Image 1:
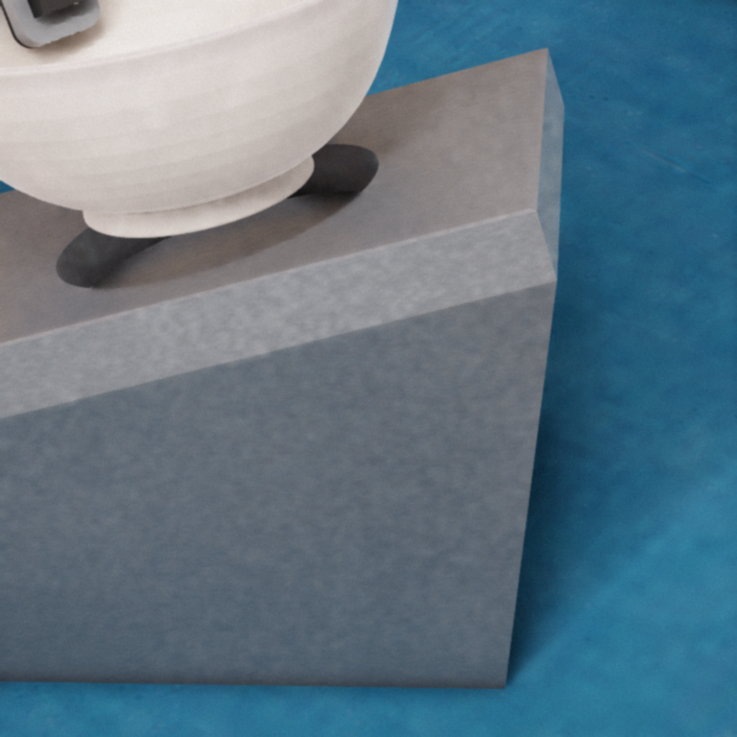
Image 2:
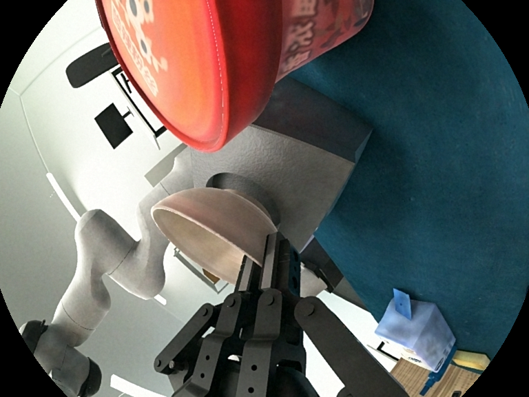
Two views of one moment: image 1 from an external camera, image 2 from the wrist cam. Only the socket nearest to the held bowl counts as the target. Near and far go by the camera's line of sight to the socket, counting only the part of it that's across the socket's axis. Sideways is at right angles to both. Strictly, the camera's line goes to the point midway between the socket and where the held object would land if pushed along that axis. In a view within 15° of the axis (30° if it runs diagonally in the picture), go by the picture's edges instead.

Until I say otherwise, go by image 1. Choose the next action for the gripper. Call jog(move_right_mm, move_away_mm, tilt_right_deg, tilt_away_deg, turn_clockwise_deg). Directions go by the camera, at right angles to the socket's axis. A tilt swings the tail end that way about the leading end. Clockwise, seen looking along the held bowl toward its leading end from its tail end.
jog(2.4, -6.1, -5, 3, 0)

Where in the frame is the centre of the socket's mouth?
(218, 213)

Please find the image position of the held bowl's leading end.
(199, 190)

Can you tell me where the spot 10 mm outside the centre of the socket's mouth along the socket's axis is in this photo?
(204, 174)

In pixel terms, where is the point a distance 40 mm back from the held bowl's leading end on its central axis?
(162, 31)

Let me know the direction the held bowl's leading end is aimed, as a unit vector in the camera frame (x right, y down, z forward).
[0.19, 0.89, 0.40]

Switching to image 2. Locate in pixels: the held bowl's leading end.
(244, 212)

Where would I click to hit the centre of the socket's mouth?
(241, 209)

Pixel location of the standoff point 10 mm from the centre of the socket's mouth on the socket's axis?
(236, 216)

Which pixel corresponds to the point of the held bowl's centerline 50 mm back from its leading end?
(214, 258)

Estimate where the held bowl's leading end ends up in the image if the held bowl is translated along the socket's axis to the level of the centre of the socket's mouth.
(246, 208)

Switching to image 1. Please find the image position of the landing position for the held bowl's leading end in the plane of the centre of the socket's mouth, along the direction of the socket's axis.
(206, 209)
